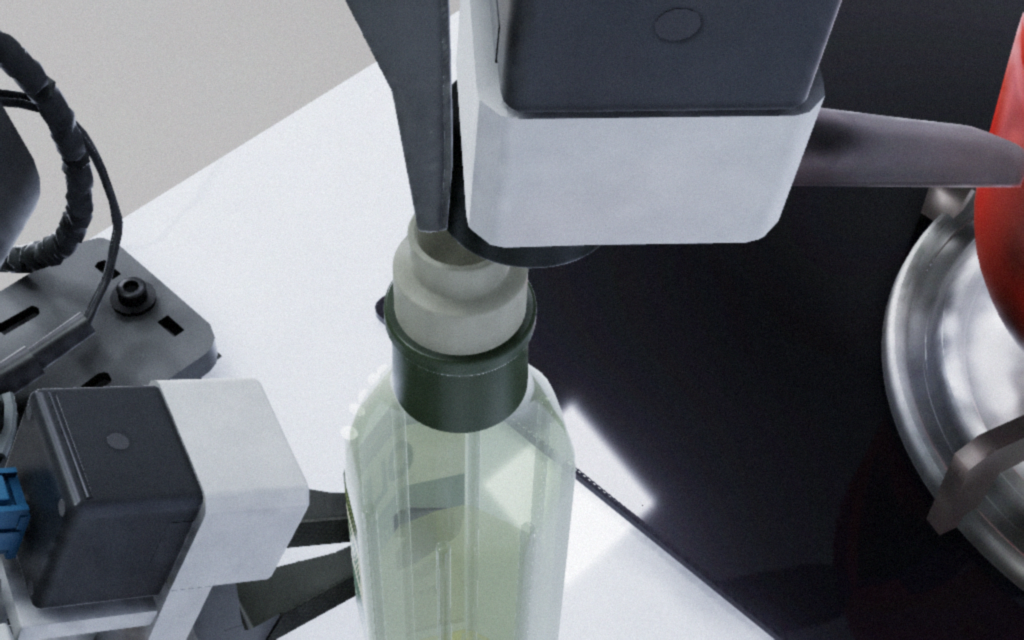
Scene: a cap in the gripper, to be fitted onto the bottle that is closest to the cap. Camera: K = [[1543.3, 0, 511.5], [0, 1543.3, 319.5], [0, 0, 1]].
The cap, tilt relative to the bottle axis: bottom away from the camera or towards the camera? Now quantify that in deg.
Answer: 7° towards

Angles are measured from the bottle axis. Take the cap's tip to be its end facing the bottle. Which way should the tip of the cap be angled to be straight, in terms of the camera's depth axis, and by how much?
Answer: Away from the camera, 7°

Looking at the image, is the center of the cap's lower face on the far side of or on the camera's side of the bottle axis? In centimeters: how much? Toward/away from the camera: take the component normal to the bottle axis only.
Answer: 0.22 cm to the camera's side

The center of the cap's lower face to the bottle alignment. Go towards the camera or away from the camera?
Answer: away
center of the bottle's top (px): [460, 230]
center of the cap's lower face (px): [528, 211]
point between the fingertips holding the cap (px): [527, 212]
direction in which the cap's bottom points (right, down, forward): [-0.04, 0.73, 0.69]

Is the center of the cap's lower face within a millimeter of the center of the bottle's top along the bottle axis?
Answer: no
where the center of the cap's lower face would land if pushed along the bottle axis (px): [526, 242]
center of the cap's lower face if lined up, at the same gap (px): [461, 199]
